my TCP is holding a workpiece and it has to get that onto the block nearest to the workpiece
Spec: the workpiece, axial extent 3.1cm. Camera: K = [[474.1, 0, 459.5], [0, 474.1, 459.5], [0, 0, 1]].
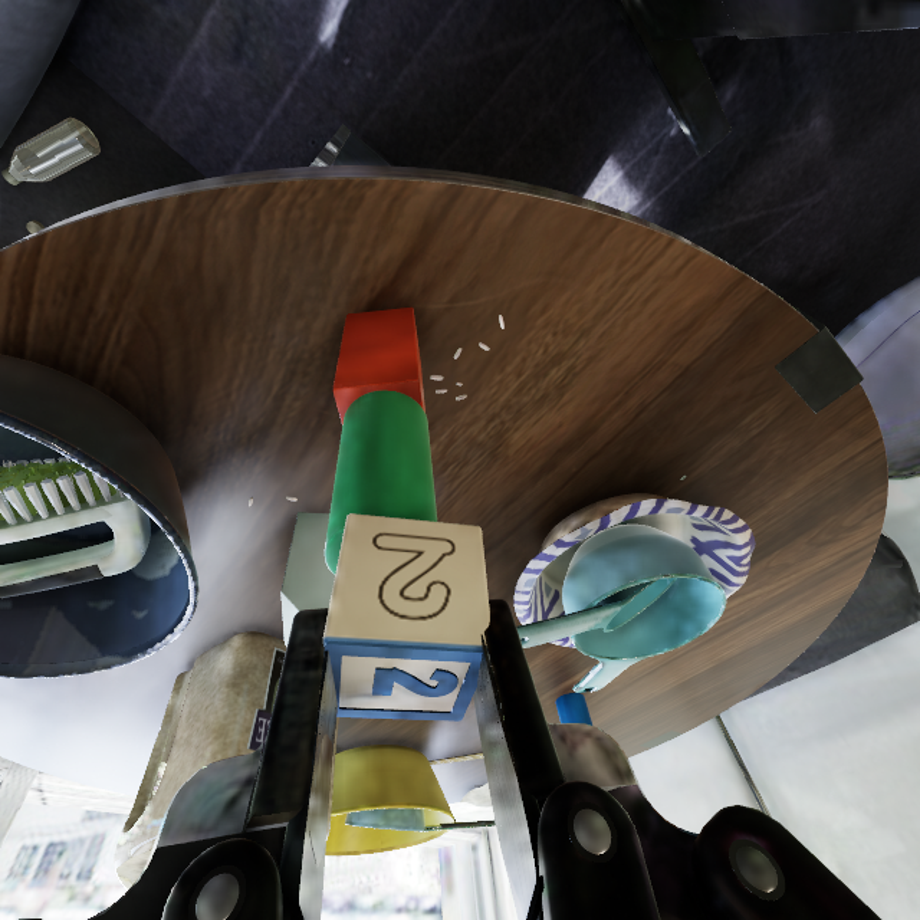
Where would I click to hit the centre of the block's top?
(383,560)
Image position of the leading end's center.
(408,560)
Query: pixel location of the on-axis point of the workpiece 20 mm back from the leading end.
(404,635)
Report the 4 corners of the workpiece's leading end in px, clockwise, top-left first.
(347,511), (482,524), (458,600), (343,591)
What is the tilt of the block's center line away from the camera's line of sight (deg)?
52
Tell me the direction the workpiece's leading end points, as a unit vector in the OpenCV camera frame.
[-0.04, -0.64, 0.77]
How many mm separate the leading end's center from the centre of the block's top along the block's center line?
2.4 mm
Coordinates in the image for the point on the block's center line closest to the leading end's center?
(383,567)
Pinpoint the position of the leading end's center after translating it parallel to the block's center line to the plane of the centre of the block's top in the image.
(408,552)
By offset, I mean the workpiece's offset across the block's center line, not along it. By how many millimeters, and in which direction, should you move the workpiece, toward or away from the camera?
2.6 mm away from the camera
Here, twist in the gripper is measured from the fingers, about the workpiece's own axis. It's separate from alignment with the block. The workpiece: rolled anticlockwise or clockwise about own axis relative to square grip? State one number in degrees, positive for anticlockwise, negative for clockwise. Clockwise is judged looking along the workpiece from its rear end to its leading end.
-6
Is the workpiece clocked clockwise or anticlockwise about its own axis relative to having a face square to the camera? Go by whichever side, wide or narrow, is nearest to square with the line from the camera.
Clockwise
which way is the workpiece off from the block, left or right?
right
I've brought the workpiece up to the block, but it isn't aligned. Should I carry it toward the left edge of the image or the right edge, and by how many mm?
The left edge, 6.2 mm
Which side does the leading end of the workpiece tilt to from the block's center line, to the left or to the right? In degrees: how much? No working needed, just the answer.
4° right
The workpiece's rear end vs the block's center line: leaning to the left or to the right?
Left
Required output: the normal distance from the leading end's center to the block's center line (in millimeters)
6.7
